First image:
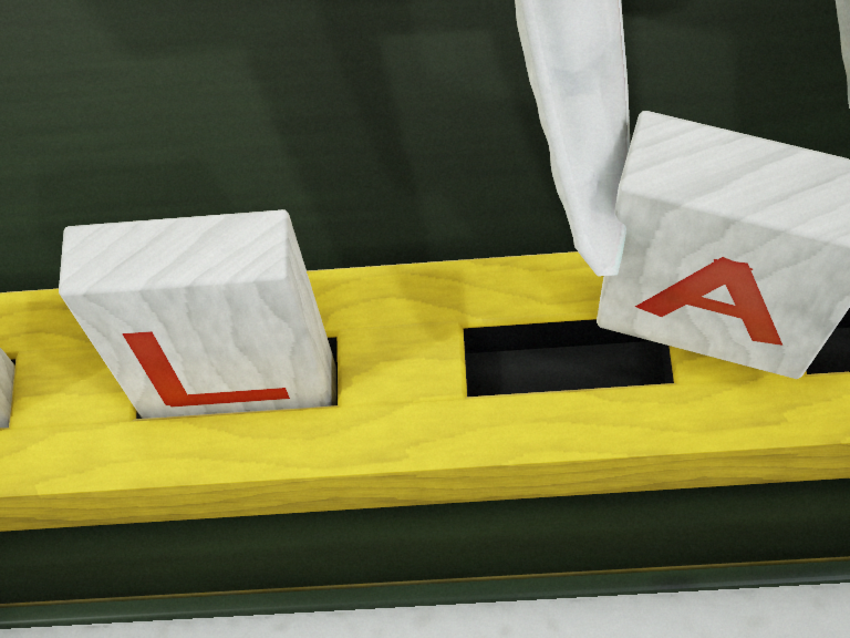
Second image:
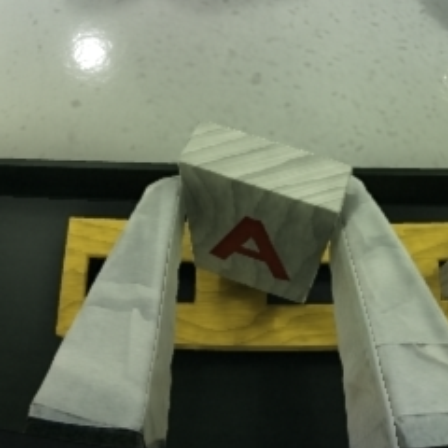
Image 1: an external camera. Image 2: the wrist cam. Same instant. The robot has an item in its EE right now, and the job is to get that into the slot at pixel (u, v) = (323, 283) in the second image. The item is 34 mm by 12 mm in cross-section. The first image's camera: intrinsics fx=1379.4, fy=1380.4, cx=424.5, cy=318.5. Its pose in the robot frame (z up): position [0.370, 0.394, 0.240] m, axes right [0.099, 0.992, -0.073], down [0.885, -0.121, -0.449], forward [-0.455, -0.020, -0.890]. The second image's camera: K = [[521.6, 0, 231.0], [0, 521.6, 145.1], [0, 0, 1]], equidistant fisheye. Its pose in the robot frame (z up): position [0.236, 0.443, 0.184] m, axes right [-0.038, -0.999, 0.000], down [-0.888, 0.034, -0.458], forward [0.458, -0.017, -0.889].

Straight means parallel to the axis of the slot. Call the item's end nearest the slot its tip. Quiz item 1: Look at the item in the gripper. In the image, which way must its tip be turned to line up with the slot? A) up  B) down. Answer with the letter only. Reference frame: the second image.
A

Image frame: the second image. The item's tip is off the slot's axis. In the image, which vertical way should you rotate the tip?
Up

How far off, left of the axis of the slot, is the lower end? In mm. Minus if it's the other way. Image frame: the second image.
22

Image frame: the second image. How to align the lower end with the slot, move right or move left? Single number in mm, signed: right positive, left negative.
22

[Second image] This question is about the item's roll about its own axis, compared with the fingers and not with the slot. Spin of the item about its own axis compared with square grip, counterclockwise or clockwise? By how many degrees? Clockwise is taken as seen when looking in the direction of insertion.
clockwise, 19.2 degrees

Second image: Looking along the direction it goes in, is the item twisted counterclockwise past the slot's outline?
No.

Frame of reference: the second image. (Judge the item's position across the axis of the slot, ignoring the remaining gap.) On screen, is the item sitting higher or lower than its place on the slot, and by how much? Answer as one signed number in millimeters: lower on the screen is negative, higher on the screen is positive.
+2 mm

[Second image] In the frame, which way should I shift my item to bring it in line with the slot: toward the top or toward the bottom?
bottom

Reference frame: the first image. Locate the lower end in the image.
(704, 320)

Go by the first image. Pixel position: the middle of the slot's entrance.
(567, 352)

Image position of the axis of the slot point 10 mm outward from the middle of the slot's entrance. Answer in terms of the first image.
(568, 326)

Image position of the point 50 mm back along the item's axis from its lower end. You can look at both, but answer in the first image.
(753, 198)

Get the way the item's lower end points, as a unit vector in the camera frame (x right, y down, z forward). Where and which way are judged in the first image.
[0.07, 0.32, 0.95]

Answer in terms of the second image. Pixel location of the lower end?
(254, 268)

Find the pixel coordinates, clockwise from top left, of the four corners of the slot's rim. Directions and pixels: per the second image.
(266, 261), (376, 260), (379, 303), (265, 305)

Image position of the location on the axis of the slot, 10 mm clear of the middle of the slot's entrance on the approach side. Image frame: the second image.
(328, 276)

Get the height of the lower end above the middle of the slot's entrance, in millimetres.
12 mm

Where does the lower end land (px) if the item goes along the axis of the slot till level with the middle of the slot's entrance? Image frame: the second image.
(253, 277)

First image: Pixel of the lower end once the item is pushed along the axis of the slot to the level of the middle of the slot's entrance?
(697, 352)
